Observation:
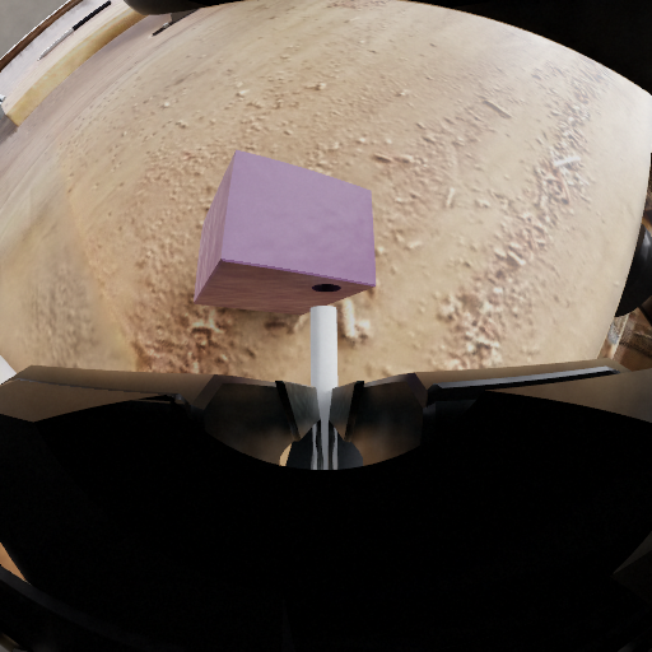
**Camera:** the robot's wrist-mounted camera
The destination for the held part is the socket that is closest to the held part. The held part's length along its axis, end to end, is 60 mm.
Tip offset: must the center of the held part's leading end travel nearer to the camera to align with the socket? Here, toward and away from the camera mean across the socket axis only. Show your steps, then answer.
Leading end at [323, 308], socket at [326, 288]
Gap along the axis ≈ 7.3 mm
Pushed straight in, it lands at [323, 285]
Its miss has a component of 2.8 px nearer to the camera
Scale that way ≈ 0.9 px/mm
Offset = 2.8 / 0.9 = 3.1 mm
Final answer: no
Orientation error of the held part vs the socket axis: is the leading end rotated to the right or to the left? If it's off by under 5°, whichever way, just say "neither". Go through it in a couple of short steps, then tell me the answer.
Leading end at [323, 308]
30 mm back along its center line: [324, 410]
If it were straight, that would be at [323, 409]
The difference has a component of 1.6 px to the right
At about 3.44 px/mm, that's 1.6 / 3.44 = 0.5 mm
Its back end leans asin(0.5 / 30) = 1° that way, so its leading end points to the left
Final answer: neither
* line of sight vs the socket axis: 74°
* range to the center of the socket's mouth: 10.3 cm
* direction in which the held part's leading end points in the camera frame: [-0.01, -0.98, 0.17]
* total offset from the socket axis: 3.2 mm
